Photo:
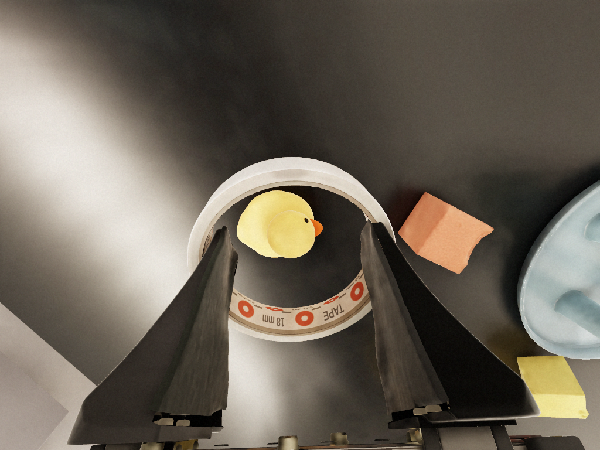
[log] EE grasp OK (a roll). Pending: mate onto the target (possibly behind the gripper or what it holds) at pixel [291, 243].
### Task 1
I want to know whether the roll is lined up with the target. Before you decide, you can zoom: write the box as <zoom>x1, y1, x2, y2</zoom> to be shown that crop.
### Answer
<zoom>180, 120, 430, 370</zoom>
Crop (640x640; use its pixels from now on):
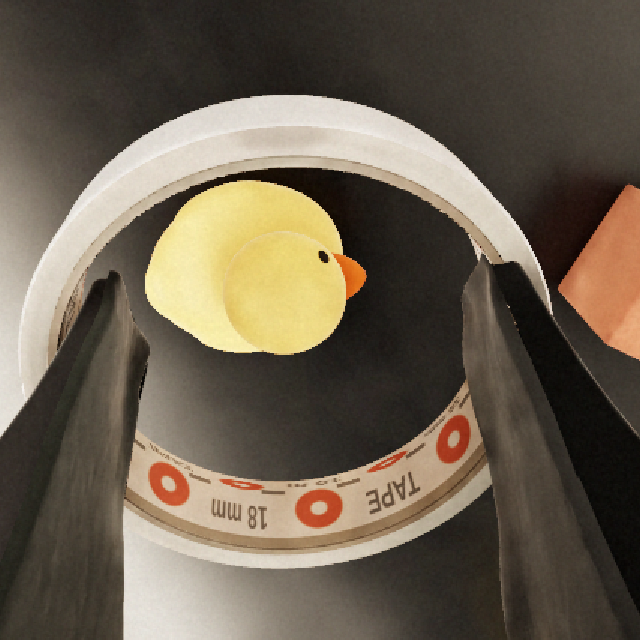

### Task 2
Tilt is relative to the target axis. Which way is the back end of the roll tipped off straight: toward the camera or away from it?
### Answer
The back end is tipped away from the camera.

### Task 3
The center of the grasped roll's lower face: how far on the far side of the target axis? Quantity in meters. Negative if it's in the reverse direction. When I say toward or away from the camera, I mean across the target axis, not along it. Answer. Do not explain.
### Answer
-0.0043

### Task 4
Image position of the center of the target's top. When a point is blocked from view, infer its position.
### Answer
(285, 317)

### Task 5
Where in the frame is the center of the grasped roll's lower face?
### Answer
(288, 329)

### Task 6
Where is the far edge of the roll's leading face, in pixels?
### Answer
(299, 500)

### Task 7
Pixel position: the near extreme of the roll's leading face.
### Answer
(274, 92)

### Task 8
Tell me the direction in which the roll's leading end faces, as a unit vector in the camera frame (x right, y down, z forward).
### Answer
[-0.08, -0.45, 0.89]

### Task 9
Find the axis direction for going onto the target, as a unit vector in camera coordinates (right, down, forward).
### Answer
[-0.06, -0.36, 0.93]

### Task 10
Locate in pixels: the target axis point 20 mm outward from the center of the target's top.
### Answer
(287, 363)

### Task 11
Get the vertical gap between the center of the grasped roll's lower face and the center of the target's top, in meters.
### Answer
0.0142

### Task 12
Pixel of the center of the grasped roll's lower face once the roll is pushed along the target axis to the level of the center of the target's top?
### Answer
(286, 298)
